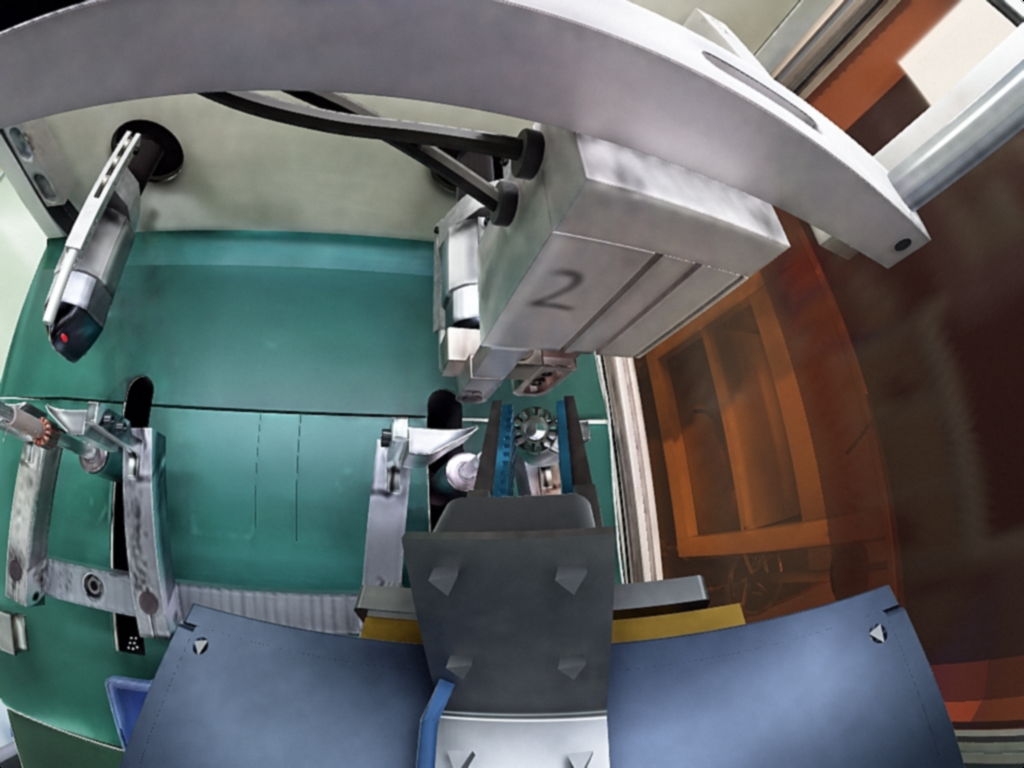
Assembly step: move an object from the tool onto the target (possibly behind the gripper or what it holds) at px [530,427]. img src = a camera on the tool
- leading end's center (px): (535, 433)
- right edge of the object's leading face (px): (557, 433)
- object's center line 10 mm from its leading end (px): (534, 429)
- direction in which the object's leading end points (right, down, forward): [0.08, 0.25, 0.96]
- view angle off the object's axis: 8.2 degrees
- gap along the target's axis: 0.50 cm
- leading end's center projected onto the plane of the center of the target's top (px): (531, 436)
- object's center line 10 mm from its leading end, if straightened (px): (545, 426)
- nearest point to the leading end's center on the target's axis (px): (534, 423)

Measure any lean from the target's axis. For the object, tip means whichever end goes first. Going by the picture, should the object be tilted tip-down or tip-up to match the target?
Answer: tip-down

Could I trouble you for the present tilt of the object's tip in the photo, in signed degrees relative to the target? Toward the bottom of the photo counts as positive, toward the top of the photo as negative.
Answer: -6.5°

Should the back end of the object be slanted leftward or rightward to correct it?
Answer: It should be slanted rightward.

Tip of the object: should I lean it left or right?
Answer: Left.

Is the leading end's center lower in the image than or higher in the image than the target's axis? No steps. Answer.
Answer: lower

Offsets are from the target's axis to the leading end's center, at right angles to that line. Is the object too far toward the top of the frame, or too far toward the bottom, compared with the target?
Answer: Too far toward the bottom
